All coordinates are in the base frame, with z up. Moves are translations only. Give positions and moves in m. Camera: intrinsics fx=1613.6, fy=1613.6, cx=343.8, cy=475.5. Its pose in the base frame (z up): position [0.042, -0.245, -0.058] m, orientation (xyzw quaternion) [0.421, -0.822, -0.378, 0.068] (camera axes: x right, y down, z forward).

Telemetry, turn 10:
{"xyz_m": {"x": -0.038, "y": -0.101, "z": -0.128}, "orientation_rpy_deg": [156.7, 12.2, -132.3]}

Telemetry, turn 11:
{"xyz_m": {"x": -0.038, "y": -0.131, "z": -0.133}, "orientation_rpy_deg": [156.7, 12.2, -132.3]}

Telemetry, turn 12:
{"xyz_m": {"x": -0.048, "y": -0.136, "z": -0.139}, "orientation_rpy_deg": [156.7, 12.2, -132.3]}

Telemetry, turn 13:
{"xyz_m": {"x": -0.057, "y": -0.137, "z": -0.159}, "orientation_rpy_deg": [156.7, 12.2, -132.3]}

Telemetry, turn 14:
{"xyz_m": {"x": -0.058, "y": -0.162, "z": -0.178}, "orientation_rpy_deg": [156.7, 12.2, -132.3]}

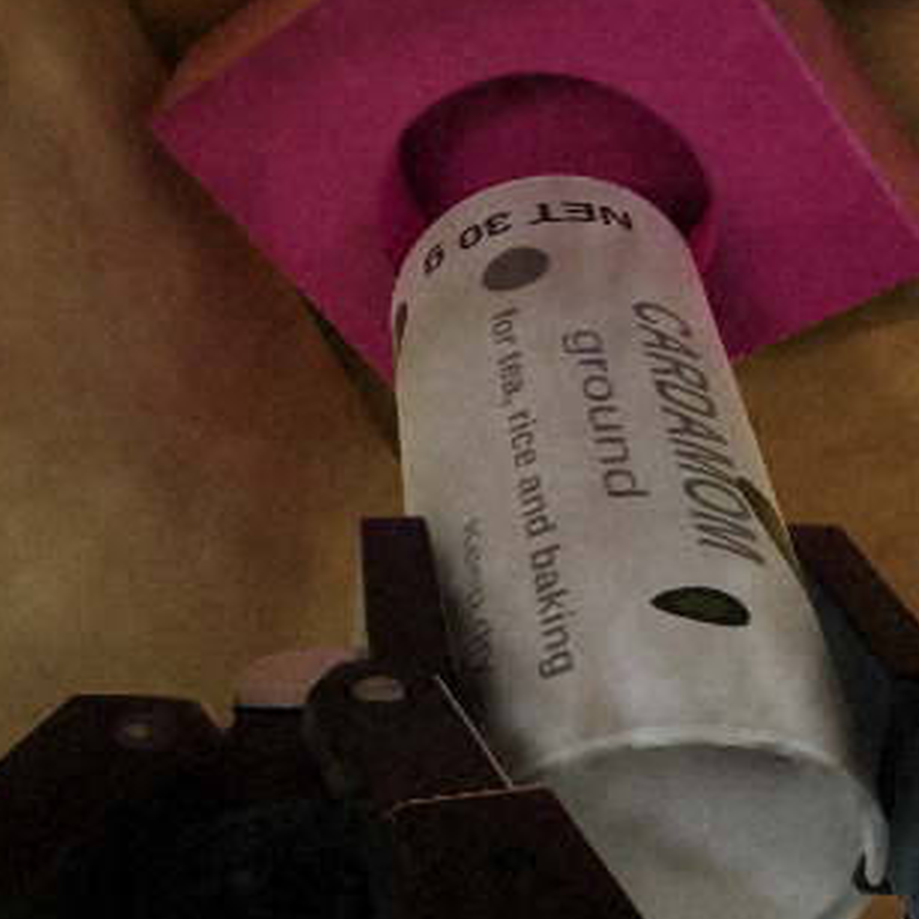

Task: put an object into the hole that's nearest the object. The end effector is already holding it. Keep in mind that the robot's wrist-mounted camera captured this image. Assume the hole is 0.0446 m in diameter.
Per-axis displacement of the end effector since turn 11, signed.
{"x": -0.020, "y": -0.031, "z": -0.045}

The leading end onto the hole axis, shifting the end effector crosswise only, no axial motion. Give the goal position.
{"x": -0.052, "y": -0.164, "z": -0.178}
